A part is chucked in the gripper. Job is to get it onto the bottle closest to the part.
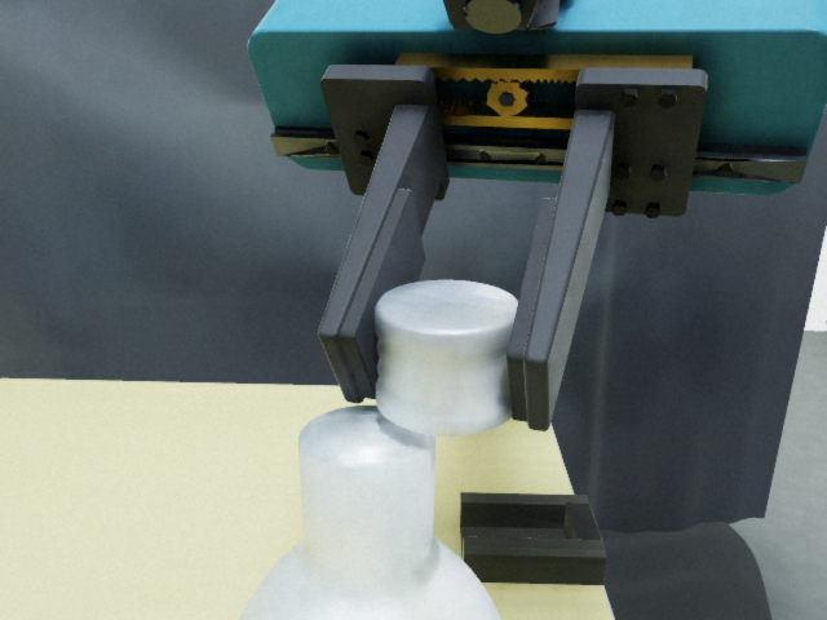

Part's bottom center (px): [446, 404]
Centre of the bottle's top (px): [367, 435]
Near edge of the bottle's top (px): [363, 473]
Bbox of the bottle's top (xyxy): [298, 404, 435, 473]
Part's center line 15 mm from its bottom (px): [448, 336]
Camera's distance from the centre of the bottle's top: 14.6 cm
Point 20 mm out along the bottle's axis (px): [366, 341]
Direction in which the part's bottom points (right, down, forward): [0.00, 0.93, 0.36]
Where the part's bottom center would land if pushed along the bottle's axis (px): [446, 419]
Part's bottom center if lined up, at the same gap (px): [367, 419]
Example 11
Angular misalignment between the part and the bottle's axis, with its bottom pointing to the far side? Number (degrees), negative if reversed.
1.5
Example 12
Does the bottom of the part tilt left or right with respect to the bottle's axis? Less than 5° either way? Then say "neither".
neither
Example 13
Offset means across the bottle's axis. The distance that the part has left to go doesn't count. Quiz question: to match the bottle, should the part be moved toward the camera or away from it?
Toward it
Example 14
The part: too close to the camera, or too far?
Too far
